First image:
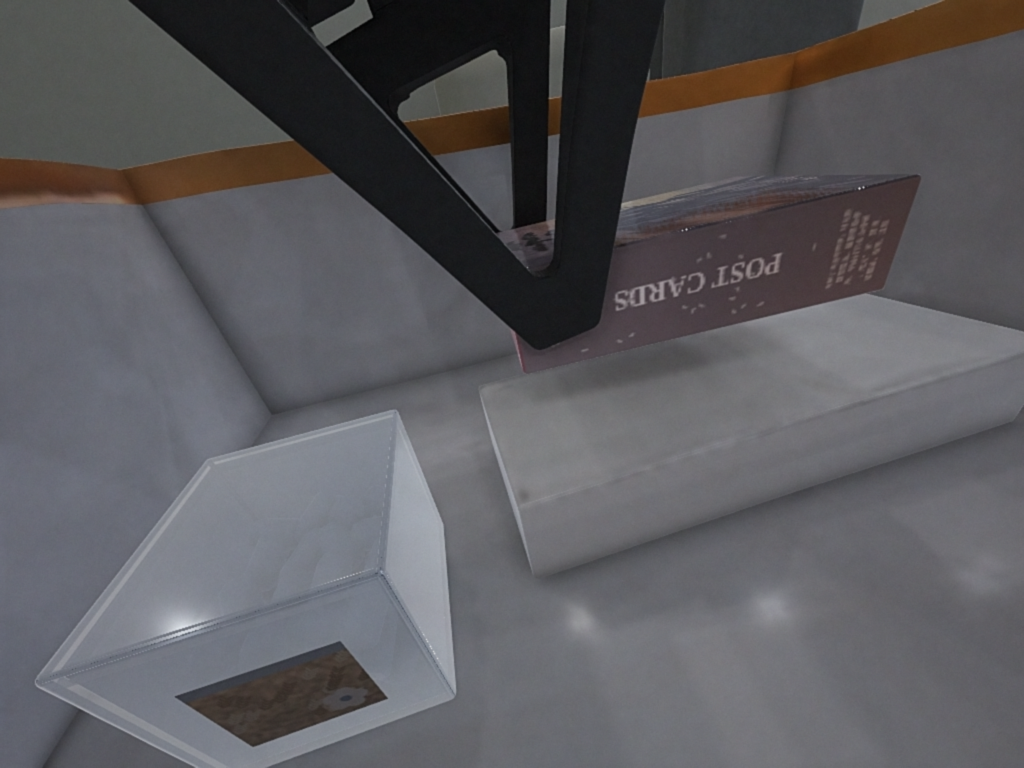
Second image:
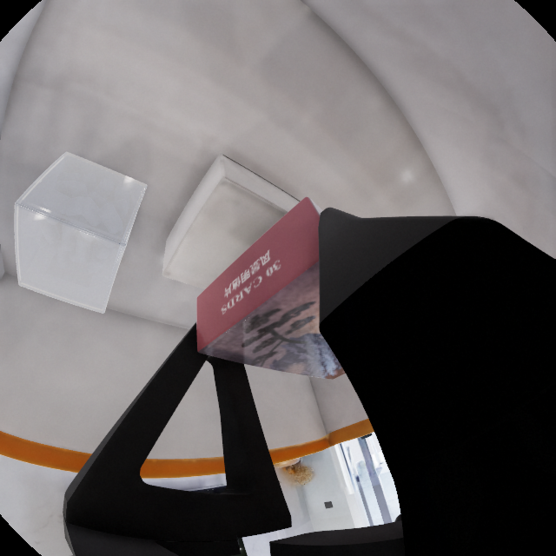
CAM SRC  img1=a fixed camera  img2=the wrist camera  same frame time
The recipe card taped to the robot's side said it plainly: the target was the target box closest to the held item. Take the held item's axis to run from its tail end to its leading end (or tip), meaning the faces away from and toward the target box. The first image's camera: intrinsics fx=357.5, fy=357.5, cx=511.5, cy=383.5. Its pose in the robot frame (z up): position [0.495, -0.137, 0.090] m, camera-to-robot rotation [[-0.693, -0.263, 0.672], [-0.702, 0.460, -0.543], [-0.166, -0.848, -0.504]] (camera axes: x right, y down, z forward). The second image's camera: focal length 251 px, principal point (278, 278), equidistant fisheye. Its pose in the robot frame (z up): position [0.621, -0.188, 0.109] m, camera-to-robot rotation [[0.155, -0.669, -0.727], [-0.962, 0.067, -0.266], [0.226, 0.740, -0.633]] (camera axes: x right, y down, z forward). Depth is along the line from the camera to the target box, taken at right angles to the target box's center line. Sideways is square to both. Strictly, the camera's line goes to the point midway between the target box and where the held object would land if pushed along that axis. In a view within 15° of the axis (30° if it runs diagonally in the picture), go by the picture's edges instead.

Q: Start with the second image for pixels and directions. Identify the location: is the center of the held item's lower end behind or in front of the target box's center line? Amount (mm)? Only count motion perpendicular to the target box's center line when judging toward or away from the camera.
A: in front, 22.8 mm
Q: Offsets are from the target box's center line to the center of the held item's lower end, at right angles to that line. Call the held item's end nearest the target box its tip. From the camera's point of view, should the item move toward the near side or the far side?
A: Toward the far side.
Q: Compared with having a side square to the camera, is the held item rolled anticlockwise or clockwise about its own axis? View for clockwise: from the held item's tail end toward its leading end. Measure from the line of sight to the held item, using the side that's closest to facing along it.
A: anticlockwise
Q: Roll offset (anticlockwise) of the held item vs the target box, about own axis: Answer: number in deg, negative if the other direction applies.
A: -7
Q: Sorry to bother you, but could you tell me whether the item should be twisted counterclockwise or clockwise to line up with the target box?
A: Counterclockwise
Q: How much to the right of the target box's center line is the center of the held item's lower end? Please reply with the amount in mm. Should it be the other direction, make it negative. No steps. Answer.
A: -0.4
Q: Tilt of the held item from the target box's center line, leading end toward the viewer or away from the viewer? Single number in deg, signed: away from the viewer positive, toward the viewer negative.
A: 2
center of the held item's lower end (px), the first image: (650, 299)
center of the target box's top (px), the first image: (731, 364)
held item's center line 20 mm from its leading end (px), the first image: (650, 225)
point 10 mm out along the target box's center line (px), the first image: (736, 333)
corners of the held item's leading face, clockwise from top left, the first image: (502, 304), (731, 249), (887, 291), (524, 378)
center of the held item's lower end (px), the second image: (316, 296)
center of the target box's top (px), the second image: (313, 285)
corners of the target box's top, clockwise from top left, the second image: (224, 174), (404, 289), (348, 330), (159, 277)
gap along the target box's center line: 21.7 mm
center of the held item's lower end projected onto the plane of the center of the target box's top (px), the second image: (302, 259)
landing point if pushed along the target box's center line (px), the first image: (648, 365)
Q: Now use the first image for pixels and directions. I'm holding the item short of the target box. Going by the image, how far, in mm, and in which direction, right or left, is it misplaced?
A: 22.5 mm, left
